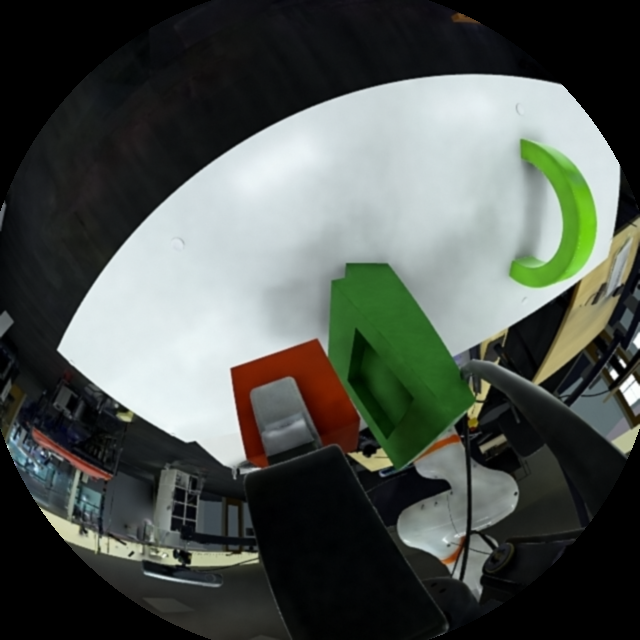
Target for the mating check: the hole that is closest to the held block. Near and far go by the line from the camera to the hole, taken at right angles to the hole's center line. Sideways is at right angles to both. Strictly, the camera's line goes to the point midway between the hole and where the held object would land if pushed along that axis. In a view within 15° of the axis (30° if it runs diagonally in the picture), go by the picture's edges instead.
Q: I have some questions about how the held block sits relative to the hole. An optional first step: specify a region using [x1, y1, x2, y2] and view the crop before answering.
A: [150, 240, 450, 540]
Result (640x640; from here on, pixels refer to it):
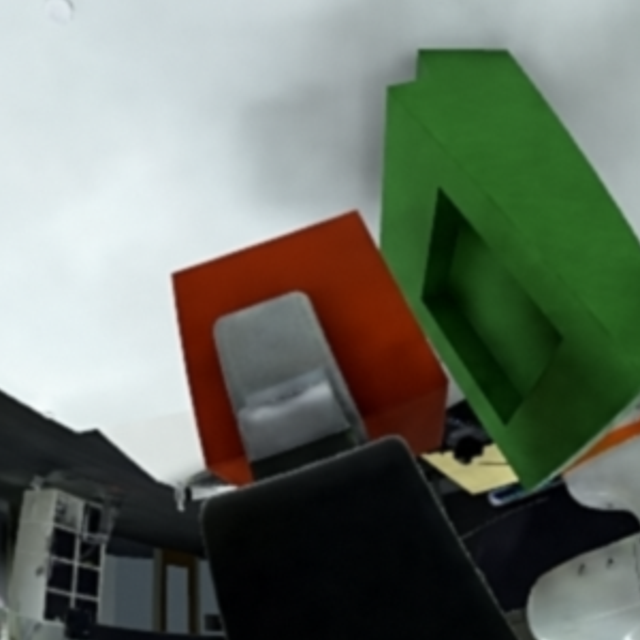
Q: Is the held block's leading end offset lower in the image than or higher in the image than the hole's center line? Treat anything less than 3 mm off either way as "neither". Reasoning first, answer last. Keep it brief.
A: Leading end at (402, 336), hole at (475, 314)
Gap along the axis ≈ 22.1 mm
Pushed straight in, it lands at (473, 306)
Its miss has a component of 8.4 px up in the image
Scale that way ≈ 3.53 px/mm
Offset = 8.4 / 3.53 = 2.4 mm
Final answer: neither
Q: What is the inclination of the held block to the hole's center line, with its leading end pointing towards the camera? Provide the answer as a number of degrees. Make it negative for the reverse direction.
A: 8
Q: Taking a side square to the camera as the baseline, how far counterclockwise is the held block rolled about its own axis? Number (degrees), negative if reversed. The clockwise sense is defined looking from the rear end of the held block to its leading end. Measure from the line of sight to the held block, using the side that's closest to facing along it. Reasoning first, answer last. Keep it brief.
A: Across its leading end, its midline runs from (367, 265) to (445, 420)
Square to the camera, that would run from (367, 248) to (439, 424)
So it's rolled about 27° counterclockwise
Final answer: 27
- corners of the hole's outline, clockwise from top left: (438, 185), (563, 337), (505, 427), (420, 299)
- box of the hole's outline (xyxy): [420, 185, 563, 427]
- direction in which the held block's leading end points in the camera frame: [0.93, -0.31, 0.20]
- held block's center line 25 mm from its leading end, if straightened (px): (313, 370)
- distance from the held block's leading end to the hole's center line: 2.4 mm
